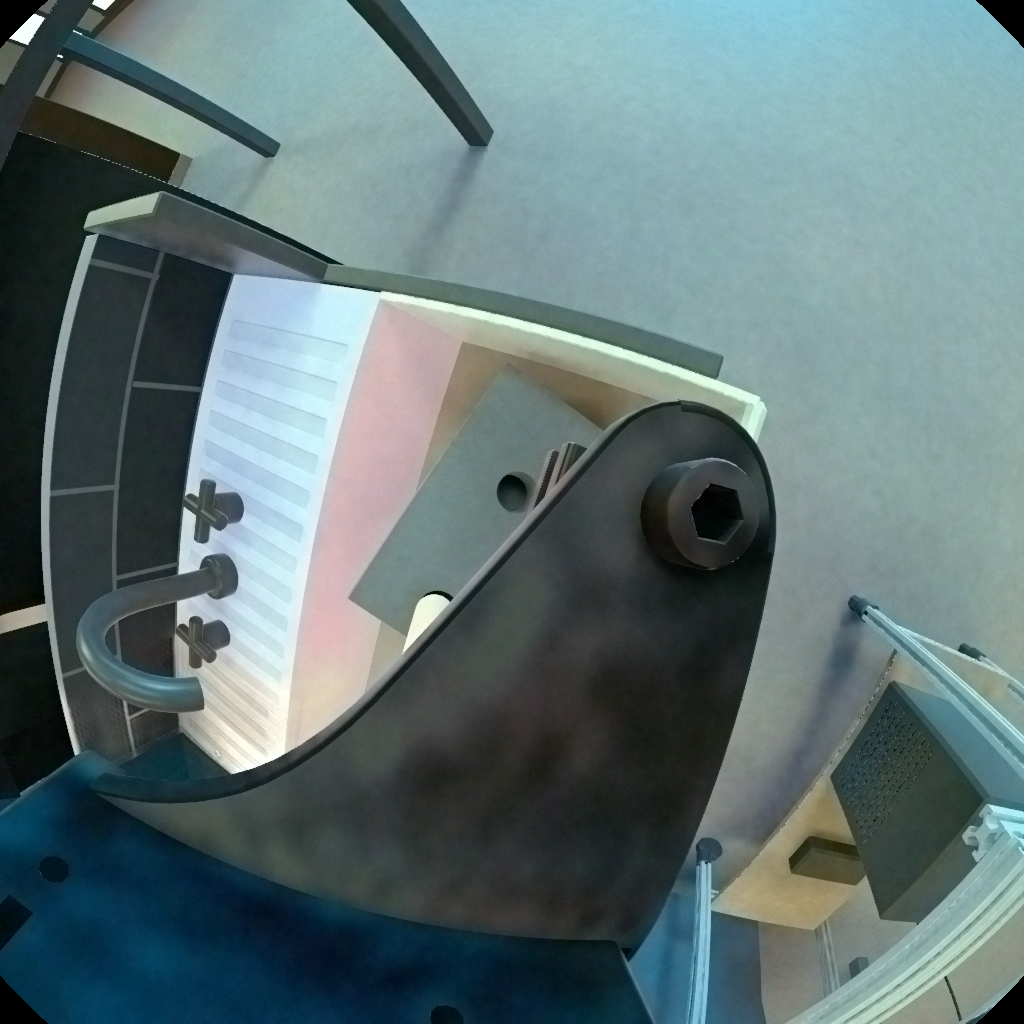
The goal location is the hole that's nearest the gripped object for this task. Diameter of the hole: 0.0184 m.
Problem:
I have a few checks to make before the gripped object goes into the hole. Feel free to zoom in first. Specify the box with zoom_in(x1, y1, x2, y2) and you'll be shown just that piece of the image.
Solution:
zoom_in(370, 520, 490, 640)
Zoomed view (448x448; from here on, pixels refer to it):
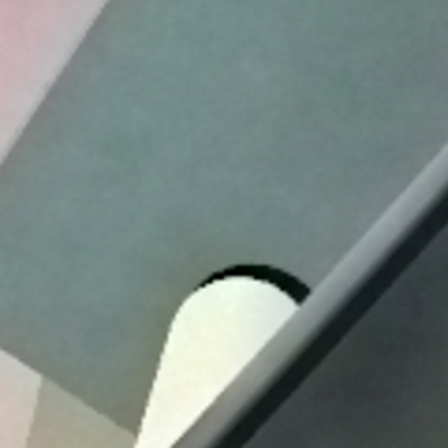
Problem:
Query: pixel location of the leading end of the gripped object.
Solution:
(239, 347)
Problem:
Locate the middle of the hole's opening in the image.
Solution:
(252, 339)
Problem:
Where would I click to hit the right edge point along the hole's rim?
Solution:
(330, 338)
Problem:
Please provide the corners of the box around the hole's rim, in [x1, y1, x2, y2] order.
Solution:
[175, 264, 329, 413]
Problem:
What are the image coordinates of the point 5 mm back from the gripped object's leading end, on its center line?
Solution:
(238, 357)
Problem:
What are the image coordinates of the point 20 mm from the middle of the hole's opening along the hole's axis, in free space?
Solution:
(251, 381)
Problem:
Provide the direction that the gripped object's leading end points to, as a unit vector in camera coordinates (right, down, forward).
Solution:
[-0.14, -0.01, 0.99]
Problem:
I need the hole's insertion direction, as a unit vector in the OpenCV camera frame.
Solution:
[-0.15, -0.02, 0.99]
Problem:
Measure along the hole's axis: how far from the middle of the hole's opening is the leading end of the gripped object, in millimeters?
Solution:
Unclear when looking along the axis: roughly 20 to 43 mm. A side view would help.
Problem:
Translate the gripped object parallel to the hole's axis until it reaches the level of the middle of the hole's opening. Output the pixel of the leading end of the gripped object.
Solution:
(241, 301)
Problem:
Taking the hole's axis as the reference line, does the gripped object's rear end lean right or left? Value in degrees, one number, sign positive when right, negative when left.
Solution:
-1
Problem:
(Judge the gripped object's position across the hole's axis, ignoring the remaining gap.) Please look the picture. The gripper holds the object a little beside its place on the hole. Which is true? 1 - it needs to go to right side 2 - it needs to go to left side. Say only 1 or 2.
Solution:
1
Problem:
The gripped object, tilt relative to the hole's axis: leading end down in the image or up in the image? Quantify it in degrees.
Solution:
Down, 1 deg
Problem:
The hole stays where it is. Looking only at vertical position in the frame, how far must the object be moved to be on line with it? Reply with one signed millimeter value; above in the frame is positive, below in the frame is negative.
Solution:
-4.7 mm
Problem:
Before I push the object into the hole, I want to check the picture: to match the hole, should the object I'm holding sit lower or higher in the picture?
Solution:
lower
